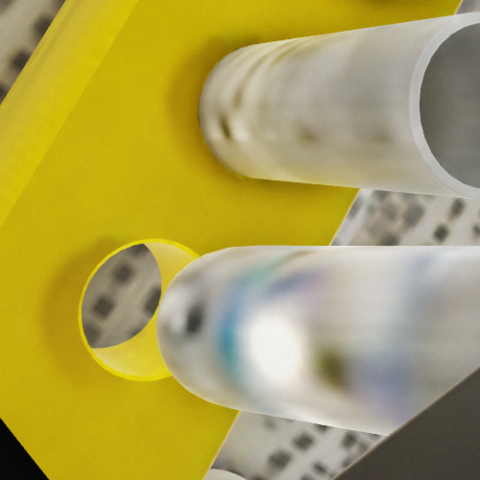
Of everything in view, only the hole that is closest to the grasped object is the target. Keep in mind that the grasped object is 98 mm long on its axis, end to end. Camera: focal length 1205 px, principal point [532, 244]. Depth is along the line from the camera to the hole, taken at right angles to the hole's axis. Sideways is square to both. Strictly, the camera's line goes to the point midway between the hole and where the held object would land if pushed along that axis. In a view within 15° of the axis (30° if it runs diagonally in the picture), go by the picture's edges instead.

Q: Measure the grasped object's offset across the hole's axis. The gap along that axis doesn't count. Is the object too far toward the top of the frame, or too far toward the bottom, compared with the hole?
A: Too far toward the top
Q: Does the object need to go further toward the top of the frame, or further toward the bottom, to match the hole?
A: Further toward the bottom
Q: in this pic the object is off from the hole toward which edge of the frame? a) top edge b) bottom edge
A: a
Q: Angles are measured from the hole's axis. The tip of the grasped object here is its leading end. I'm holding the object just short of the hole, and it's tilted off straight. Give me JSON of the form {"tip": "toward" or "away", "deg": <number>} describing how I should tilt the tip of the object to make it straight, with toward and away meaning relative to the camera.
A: {"tip": "away", "deg": 7}
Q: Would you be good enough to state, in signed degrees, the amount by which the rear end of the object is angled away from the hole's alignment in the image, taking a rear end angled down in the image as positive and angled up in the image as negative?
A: -10°
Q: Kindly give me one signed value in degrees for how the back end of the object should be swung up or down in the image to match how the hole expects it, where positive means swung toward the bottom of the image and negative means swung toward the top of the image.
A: +10°
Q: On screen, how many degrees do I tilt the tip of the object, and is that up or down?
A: 10°, up
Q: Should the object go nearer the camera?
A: No
